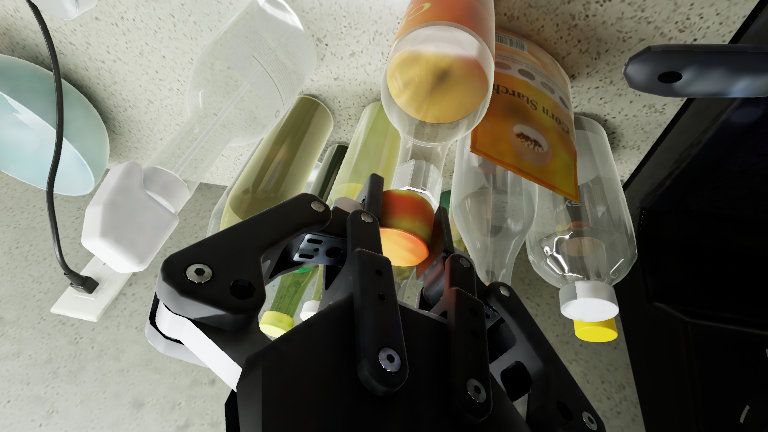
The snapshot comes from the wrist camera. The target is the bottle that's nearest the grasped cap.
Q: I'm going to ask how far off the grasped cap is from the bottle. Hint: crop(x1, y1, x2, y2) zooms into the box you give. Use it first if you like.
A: crop(340, 160, 470, 290)
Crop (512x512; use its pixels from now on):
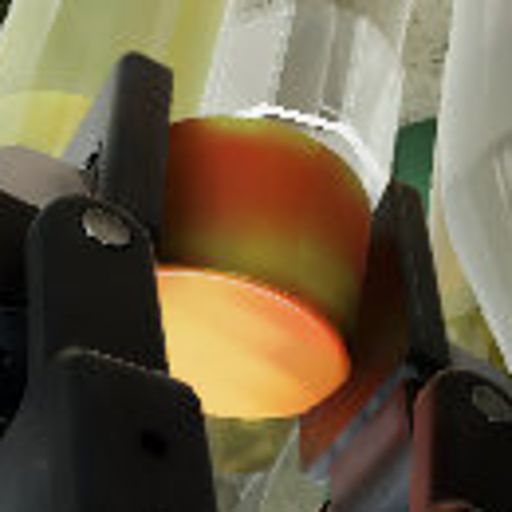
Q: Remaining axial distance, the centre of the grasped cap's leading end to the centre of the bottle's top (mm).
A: 2.6 mm
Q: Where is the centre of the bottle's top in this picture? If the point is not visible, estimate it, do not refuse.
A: (283, 177)
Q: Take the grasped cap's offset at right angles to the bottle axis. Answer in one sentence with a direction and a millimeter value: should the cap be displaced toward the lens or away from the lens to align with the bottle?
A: It should be displaced 1.6 mm toward the lens.
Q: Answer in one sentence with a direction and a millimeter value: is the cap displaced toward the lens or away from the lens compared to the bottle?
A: It is displaced 1.6 mm away from the lens.
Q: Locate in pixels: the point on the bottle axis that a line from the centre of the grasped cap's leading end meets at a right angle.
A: (280, 193)
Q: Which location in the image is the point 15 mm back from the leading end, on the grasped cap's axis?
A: (224, 295)
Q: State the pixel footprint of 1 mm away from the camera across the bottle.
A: 5.3
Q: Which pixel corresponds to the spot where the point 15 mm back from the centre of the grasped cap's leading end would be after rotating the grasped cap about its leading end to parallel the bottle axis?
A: (226, 292)
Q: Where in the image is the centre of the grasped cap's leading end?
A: (248, 195)
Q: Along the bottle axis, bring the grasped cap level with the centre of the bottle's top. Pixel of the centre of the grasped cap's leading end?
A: (251, 179)
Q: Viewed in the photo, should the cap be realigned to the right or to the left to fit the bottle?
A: Right
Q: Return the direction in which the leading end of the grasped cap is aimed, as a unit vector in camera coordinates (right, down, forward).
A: [0.22, -0.78, 0.58]
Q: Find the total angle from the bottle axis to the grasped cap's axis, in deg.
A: 2
